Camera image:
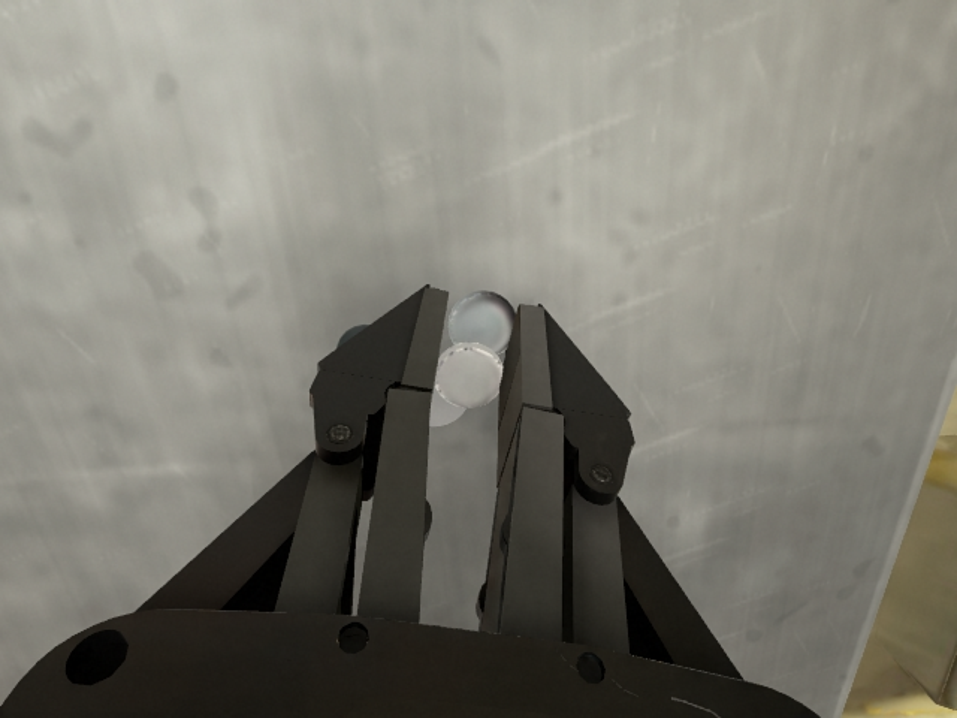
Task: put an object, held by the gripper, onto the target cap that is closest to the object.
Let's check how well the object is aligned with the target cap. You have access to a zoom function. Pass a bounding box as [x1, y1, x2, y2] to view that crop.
[380, 260, 620, 500]
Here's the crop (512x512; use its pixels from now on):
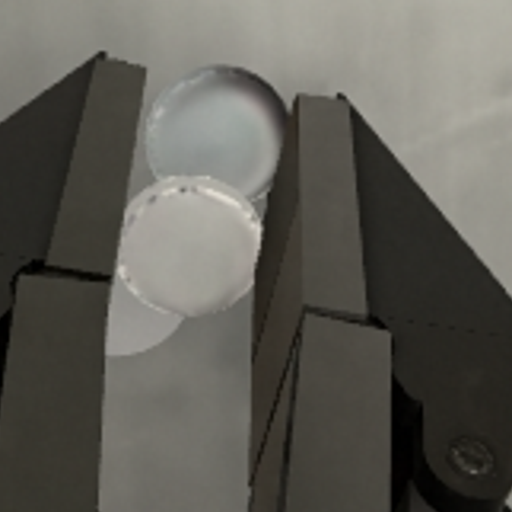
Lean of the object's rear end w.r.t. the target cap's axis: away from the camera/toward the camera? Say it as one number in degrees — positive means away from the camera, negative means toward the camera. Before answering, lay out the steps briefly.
Leading end at (189, 243)
10 mm back along its center line: (191, 280)
If it were straight, that would be at (195, 276)
The difference has a component of 3.2 px away from the camera
At about 7.51 px/mm, that's 3.2 / 7.51 = 0.4 mm
Its rear end leans asin(0.4 / 10) = 2° that way, so its leading end points toward the camera
Answer: 2
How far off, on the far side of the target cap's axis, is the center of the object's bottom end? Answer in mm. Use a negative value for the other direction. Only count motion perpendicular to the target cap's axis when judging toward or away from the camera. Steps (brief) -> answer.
Leading end at (189, 243), target cap at (220, 143)
Gap along the axis ≈ 3.6 mm
Pushed straight on, it lands at (187, 233)
Its miss has a component of 79.5 px away from the camera
Scale that way ≈ 7.2 px/mm
Offset = 79.5 / 7.2 = 11.0 mm
Answer: 11.0
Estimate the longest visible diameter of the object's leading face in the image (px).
149 px
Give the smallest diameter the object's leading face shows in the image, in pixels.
134 px
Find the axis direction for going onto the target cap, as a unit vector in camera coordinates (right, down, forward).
[-0.09, -0.37, 0.93]
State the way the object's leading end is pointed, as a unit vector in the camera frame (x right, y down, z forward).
[-0.04, -0.42, 0.91]
